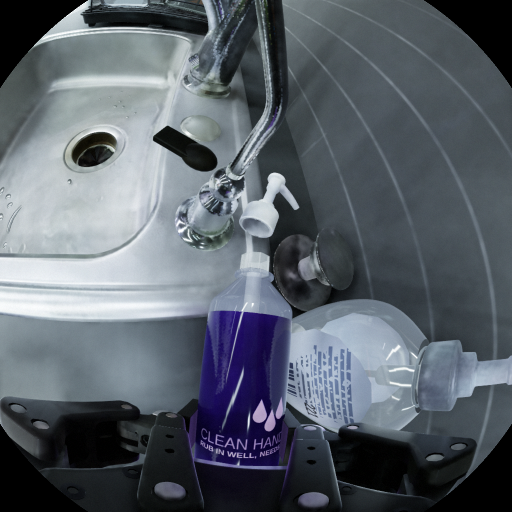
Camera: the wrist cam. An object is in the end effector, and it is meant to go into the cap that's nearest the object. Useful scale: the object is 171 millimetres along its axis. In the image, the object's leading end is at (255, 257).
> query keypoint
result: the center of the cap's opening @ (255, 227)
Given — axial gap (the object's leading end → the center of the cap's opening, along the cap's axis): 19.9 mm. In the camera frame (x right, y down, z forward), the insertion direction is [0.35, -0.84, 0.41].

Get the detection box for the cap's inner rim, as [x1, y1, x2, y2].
[241, 218, 269, 236]
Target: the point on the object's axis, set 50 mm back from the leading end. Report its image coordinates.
(247, 339)
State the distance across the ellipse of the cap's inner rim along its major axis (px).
30 px
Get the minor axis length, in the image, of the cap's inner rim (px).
15 px
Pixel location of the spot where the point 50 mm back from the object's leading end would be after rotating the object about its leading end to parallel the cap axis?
(224, 333)
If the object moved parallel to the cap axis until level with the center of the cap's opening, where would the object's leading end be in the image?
(266, 232)
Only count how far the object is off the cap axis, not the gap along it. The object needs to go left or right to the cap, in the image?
Left
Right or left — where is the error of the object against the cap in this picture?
Right
